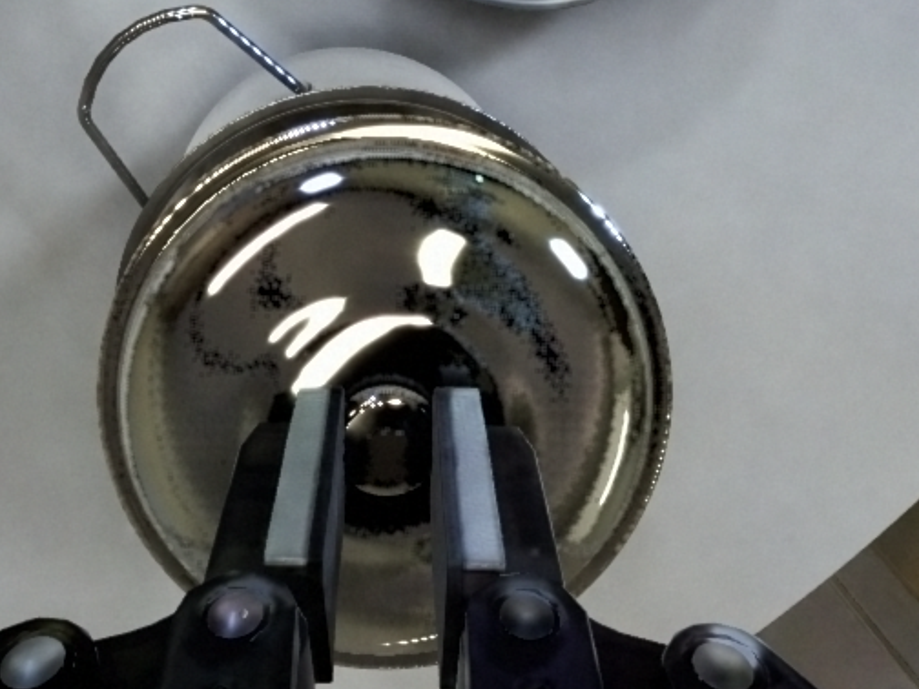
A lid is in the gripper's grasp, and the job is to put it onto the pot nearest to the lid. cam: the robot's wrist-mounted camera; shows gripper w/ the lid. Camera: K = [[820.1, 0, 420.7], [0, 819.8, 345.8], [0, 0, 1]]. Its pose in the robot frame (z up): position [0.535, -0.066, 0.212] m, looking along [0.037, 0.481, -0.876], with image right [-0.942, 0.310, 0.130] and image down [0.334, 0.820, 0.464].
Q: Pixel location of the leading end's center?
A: [387, 411]
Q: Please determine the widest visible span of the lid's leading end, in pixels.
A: 573
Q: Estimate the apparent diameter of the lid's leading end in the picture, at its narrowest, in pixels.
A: 550
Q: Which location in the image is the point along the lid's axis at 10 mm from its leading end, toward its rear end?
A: [387, 429]
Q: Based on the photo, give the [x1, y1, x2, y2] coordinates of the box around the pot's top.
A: [113, 84, 604, 527]
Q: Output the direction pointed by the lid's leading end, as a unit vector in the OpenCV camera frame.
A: [-0.03, -0.21, 0.98]
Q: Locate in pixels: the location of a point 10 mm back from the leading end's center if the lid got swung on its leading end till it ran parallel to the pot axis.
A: [393, 445]
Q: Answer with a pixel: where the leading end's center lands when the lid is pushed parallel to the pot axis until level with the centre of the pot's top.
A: [374, 338]
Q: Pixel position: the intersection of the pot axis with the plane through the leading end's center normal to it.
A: [381, 410]
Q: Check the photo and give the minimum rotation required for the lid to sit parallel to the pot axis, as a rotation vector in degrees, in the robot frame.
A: [-17, 0, 0]
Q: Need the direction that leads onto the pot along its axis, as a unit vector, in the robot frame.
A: [0.00, 0.00, -1.00]
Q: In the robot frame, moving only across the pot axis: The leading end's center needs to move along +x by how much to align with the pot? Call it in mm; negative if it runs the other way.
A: 0.9
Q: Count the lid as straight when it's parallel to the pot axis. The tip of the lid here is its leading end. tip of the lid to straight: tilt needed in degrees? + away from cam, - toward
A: -17°
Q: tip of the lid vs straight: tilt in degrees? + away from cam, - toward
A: +17°
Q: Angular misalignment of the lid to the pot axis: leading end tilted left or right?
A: right
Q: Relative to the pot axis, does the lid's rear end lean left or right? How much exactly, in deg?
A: 3° left
